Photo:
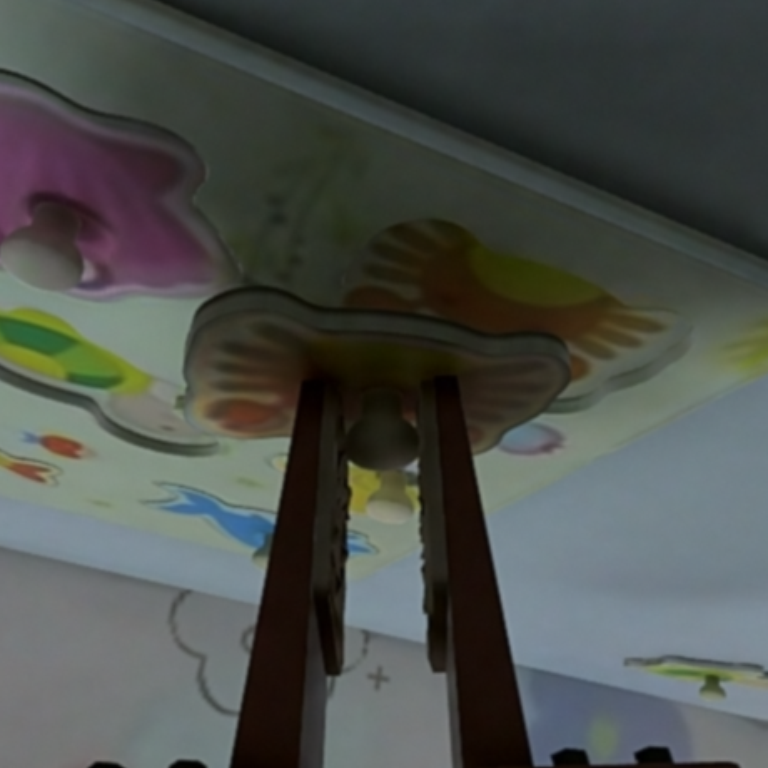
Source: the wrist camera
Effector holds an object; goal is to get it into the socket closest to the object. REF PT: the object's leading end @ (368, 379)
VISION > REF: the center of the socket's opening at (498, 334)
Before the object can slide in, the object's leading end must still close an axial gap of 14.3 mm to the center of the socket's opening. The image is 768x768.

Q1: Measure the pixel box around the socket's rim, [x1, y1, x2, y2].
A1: [325, 220, 691, 414]

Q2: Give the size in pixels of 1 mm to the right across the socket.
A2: 5.8

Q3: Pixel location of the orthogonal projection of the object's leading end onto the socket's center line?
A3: (491, 407)

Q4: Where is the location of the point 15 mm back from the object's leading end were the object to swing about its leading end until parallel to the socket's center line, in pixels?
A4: (354, 463)

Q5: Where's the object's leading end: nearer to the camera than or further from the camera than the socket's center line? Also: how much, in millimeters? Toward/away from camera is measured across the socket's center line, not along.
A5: nearer, 4 mm

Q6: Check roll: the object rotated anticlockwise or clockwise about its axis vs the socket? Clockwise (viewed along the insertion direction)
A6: anticlockwise

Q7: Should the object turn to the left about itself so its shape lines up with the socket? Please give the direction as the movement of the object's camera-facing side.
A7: no

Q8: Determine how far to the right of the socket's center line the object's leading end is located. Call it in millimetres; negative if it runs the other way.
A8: -21

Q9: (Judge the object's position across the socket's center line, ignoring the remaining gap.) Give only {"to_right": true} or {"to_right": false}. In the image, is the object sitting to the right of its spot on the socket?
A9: {"to_right": false}

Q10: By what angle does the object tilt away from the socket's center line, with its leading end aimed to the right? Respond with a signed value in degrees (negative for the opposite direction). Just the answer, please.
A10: -9

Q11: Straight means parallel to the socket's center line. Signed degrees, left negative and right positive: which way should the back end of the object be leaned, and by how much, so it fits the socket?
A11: -9°

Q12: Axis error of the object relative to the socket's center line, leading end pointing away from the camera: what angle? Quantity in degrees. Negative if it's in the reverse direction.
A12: 0

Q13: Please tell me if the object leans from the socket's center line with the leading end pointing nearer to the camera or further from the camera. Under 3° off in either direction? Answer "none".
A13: none
